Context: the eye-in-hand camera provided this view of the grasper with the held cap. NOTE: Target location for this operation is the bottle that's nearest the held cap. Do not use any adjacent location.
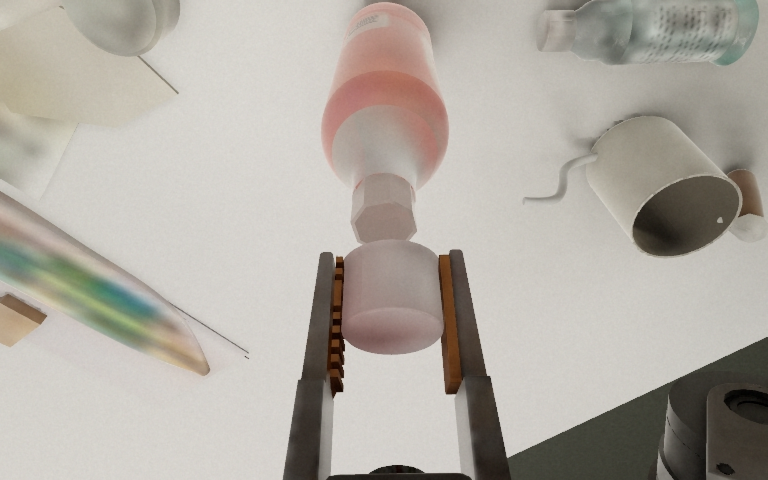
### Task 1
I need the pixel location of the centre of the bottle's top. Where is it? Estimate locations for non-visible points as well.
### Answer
(383, 226)
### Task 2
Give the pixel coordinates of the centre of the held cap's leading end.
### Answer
(391, 270)
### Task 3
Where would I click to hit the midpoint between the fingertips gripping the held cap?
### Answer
(391, 265)
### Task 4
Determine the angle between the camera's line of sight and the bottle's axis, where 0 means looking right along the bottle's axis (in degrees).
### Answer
37°
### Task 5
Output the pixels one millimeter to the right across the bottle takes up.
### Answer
2.7
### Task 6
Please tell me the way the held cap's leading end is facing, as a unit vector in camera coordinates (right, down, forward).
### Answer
[-0.01, -0.79, 0.61]
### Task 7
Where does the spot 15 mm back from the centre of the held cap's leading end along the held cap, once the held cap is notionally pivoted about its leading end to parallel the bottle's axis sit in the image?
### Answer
(391, 304)
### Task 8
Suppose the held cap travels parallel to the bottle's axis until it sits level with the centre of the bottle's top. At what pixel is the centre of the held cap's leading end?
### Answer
(390, 221)
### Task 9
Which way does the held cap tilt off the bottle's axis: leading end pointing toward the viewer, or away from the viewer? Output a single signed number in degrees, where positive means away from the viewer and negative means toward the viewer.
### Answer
-14
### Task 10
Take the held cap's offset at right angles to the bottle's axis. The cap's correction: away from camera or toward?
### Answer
Away from the camera.
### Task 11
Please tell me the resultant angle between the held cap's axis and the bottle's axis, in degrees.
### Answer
14°
